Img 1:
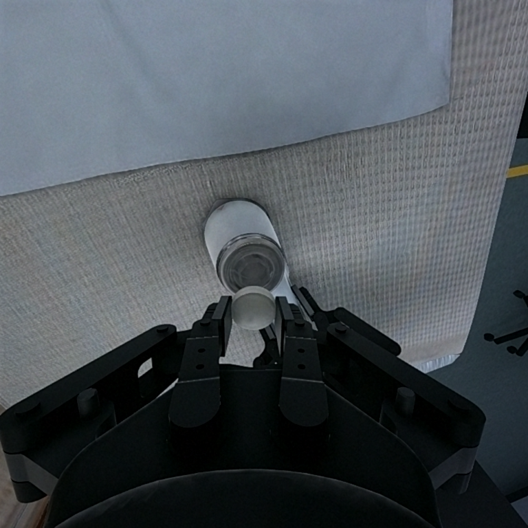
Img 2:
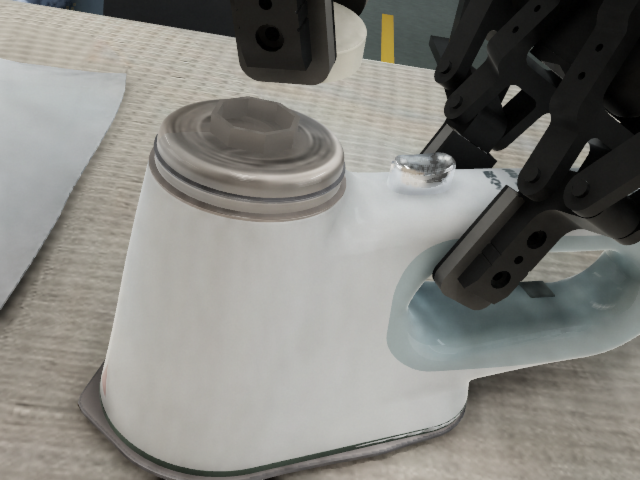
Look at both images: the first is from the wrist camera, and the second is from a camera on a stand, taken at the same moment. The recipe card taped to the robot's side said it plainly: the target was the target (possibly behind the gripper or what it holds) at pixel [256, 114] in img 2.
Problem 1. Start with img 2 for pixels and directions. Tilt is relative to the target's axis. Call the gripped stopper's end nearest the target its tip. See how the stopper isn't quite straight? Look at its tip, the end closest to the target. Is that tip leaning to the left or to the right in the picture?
Right
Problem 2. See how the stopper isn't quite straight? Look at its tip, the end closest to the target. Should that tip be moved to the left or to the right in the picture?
Left
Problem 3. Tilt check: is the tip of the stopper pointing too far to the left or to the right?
right
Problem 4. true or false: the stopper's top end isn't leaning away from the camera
true
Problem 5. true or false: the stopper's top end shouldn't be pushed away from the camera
false
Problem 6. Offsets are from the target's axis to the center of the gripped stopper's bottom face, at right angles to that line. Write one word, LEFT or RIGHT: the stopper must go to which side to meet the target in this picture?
LEFT
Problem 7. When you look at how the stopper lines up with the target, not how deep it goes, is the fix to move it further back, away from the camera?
Yes
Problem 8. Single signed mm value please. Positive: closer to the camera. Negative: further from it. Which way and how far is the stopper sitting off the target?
7
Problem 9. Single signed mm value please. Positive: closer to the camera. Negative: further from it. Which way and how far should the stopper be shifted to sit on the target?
-7
